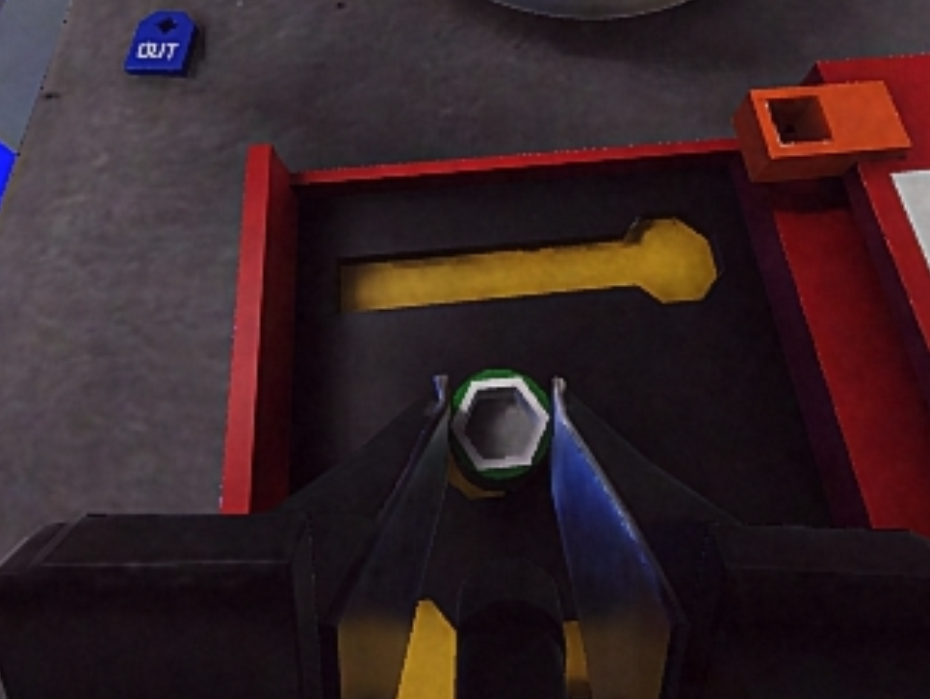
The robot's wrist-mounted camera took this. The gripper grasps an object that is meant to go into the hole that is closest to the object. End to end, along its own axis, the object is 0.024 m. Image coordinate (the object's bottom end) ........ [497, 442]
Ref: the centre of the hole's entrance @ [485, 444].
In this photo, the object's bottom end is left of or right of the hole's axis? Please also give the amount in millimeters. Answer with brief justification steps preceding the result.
Leading end at [497, 442], hole at [485, 444]
Gap along the axis ≈ 6.8 mm
Pushed straight in, it lands at [497, 444]
Its miss has a component of 12.1 px right
Scale that way ≈ 4.01 px/mm
Offset = 12.1 / 4.01 = 3.0 mm
Answer: Right, 3.0 mm
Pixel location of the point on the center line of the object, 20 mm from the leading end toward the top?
[499, 425]
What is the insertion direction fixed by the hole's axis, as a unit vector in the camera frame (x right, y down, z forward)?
[-0.03, 0.38, 0.92]
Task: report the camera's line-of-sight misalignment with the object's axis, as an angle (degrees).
10°
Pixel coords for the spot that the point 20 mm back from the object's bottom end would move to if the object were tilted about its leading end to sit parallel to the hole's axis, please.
[498, 434]
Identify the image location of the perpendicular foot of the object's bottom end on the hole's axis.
[484, 442]
